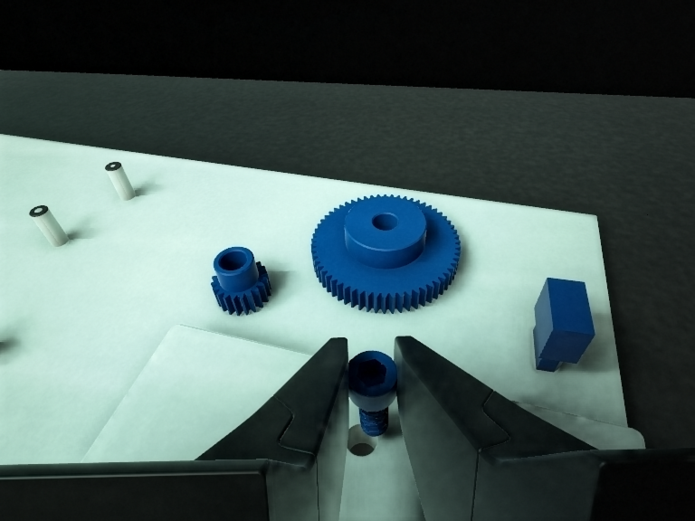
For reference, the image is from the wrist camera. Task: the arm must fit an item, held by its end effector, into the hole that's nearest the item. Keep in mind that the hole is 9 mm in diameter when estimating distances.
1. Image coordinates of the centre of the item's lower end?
x=374, y=422
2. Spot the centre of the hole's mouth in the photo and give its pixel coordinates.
x=361, y=439
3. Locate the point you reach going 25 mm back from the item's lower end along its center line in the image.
x=372, y=378
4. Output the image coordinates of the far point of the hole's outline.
x=361, y=423
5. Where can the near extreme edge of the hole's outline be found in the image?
x=361, y=455
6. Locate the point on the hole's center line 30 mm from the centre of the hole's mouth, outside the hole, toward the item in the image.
x=358, y=387
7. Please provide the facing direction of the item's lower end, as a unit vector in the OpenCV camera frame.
[0.07, 0.69, 0.72]
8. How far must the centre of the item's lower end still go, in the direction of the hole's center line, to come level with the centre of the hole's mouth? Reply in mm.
4.1 mm
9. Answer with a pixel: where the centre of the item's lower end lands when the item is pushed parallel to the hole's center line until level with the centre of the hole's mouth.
x=374, y=428
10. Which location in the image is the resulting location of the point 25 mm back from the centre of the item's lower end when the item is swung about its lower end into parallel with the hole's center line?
x=374, y=377
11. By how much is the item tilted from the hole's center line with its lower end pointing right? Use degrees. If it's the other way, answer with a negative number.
1
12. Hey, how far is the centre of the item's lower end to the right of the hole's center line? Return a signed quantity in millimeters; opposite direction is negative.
3.8
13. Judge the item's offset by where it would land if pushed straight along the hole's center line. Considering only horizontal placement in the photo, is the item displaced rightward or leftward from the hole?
It's displaced rightward.
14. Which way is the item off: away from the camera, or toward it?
away
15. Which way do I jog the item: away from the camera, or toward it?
toward
